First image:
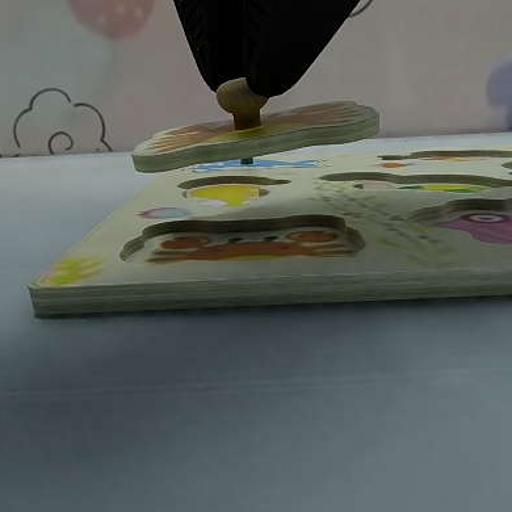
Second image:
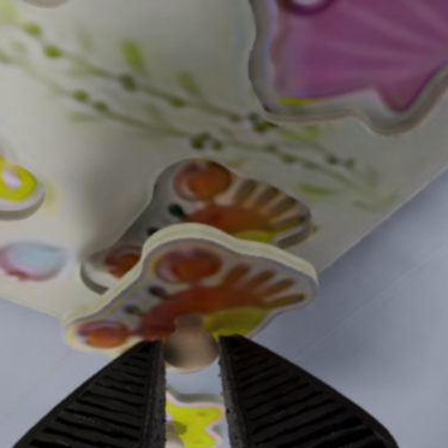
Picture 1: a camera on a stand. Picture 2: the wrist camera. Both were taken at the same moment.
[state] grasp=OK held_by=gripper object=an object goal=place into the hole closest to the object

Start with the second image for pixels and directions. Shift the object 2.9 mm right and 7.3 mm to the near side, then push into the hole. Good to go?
No. That move goes the wrong way. Swing the object's rear end 8 deg to the near side, pivoting on its leading end. Move the object 2.9 mm right and 7.3 mm to the far side. Then slide it straight in.
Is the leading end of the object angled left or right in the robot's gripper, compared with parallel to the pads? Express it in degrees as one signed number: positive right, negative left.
0
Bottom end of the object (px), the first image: (254, 140)
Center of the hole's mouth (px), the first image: (242, 235)
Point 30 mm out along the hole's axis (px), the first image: (236, 113)
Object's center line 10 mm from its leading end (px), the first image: (248, 98)
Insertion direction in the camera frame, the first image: [0.05, 0.92, 0.39]
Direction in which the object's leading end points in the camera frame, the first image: [0.16, 0.87, 0.46]
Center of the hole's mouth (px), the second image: (192, 251)
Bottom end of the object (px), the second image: (183, 302)
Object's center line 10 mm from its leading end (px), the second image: (185, 340)
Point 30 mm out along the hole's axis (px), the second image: (197, 343)
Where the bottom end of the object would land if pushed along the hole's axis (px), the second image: (179, 233)
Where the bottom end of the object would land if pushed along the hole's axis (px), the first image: (258, 228)
